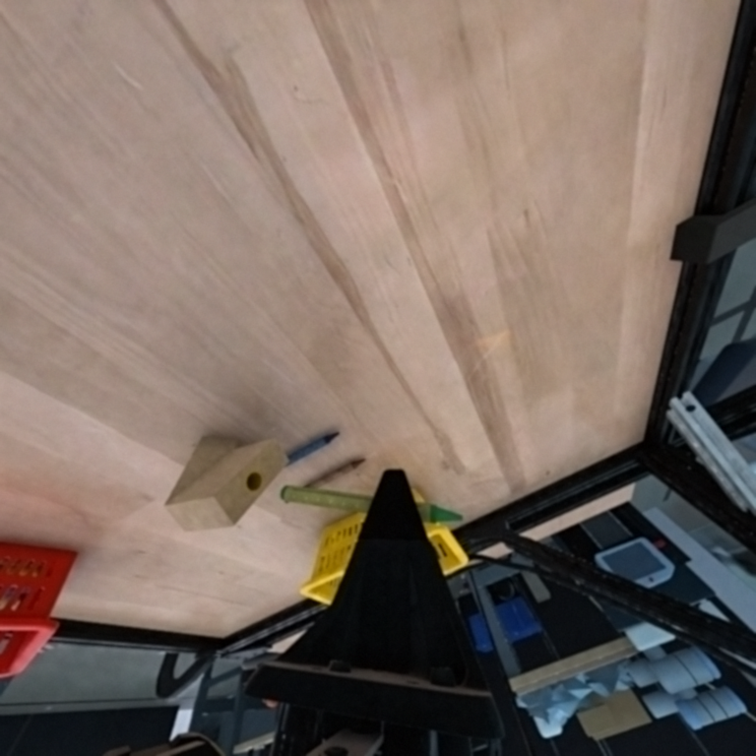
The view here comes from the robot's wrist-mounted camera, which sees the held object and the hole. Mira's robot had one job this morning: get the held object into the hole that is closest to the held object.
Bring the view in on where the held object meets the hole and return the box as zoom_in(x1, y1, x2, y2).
zoom_in(220, 420, 360, 560)
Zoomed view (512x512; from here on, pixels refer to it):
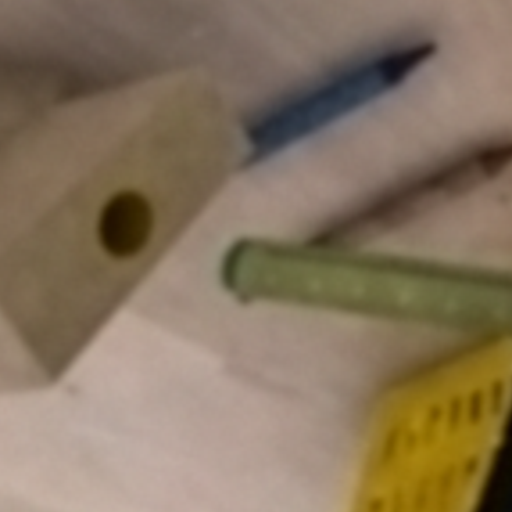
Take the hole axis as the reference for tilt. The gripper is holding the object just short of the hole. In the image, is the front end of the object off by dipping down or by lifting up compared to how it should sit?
up
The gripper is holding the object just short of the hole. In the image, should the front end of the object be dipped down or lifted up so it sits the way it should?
down
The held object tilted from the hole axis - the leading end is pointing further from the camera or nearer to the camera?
nearer
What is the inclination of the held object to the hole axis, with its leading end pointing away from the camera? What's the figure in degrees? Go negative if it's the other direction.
-9
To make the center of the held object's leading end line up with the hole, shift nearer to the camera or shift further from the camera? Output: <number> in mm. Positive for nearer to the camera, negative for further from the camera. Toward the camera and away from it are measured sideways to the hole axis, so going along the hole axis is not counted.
-4.7
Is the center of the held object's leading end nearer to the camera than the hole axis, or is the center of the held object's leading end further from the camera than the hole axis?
nearer
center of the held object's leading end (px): (235,264)
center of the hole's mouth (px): (126,223)
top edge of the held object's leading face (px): (240,236)
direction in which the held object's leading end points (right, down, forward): [-0.96, 0.02, 0.29]
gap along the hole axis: 29.1 mm
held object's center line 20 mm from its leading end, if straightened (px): (341,246)
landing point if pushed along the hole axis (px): (101,287)
